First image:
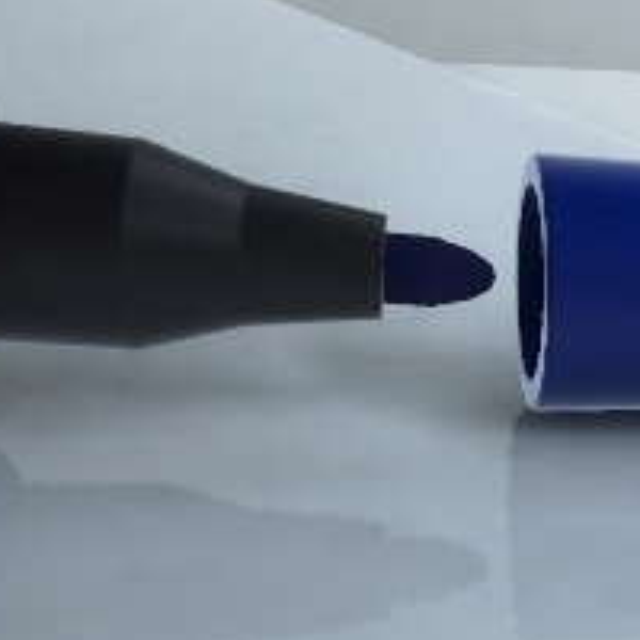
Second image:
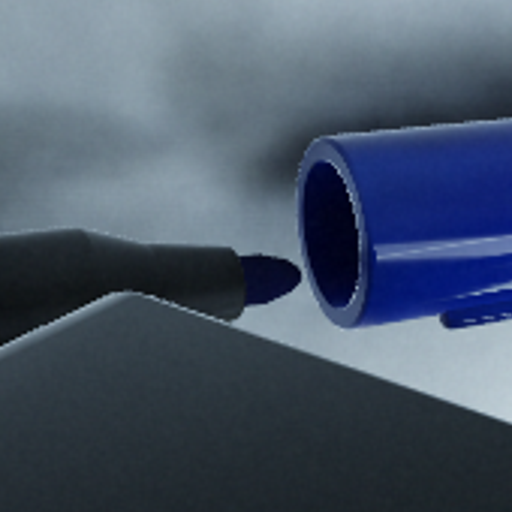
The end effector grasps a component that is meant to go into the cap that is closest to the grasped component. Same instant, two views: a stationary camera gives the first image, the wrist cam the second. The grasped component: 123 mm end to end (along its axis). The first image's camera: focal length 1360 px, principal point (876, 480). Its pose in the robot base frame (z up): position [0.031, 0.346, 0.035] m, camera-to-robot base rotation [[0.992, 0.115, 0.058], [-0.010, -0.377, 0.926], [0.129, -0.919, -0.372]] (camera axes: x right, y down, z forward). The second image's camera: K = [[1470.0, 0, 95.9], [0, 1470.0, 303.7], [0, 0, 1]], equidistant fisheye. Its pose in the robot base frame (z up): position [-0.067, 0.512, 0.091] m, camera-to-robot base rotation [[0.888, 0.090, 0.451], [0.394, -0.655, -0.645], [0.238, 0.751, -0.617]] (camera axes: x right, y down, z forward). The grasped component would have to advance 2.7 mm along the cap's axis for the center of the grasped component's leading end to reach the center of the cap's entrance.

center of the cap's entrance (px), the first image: (530, 282)
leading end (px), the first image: (496, 277)
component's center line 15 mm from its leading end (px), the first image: (249, 255)
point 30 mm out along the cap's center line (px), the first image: (30, 266)
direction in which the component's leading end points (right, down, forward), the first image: [0.95, 0.05, 0.31]
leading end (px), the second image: (301, 274)
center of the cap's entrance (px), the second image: (330, 234)
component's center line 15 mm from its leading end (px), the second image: (147, 292)
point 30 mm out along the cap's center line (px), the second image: (5, 279)
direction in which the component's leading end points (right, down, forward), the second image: [0.95, -0.11, 0.29]
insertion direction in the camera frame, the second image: [0.97, -0.14, 0.20]
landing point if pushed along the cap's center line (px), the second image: (327, 270)
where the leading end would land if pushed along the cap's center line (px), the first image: (537, 278)

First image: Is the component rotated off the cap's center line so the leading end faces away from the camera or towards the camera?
towards

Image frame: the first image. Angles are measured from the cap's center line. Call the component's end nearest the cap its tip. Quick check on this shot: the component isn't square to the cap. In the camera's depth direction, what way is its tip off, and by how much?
Toward the camera, 4°

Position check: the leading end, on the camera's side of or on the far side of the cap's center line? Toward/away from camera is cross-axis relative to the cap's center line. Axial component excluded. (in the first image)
camera's side

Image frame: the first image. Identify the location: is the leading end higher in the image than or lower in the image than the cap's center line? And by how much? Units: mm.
0.3 mm higher

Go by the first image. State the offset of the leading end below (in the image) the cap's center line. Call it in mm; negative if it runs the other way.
-0.3

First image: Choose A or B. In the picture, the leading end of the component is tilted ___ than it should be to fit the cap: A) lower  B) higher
A

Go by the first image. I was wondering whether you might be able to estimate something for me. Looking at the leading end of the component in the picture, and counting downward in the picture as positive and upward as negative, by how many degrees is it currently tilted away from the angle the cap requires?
+3°

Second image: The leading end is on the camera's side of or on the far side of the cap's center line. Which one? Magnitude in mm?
1.9 mm to the far side

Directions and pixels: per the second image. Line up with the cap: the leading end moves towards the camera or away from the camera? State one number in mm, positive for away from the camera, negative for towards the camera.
-1.9
